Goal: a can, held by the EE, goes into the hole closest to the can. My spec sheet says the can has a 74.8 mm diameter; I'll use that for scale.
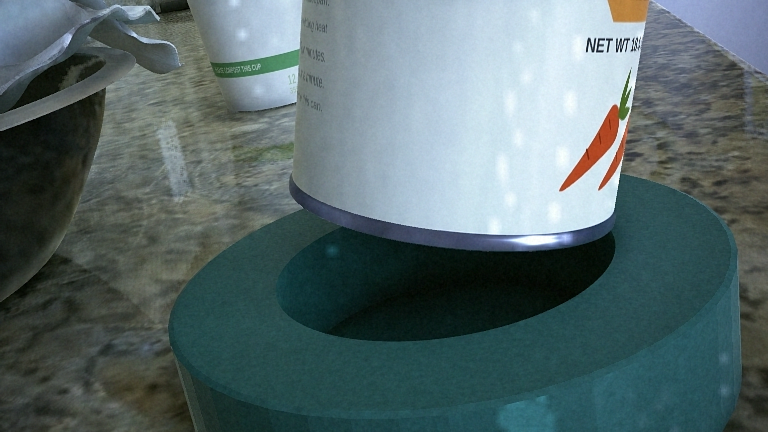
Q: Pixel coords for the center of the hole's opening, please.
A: (441, 256)
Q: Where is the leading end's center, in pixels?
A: (450, 198)
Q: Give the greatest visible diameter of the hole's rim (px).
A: 342
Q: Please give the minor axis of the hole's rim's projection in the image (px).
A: 138
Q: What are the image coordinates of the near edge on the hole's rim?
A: (452, 337)
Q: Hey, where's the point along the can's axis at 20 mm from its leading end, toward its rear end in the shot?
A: (459, 113)
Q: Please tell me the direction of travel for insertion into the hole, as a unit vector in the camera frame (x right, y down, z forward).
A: [0.17, 0.92, 0.34]
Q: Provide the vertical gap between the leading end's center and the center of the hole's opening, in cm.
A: 1.1
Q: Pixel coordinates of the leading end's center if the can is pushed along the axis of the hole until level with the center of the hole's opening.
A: (456, 240)
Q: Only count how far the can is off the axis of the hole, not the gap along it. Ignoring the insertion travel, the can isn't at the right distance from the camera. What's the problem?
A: It's too far from the camera.
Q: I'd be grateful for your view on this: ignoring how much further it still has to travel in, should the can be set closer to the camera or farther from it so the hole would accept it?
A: closer
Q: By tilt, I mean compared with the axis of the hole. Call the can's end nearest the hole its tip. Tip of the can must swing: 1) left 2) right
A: 2
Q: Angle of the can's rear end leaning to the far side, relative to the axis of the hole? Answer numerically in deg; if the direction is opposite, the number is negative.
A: 4
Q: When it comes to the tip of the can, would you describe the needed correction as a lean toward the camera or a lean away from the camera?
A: Away
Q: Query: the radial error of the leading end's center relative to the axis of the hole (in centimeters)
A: 0.9
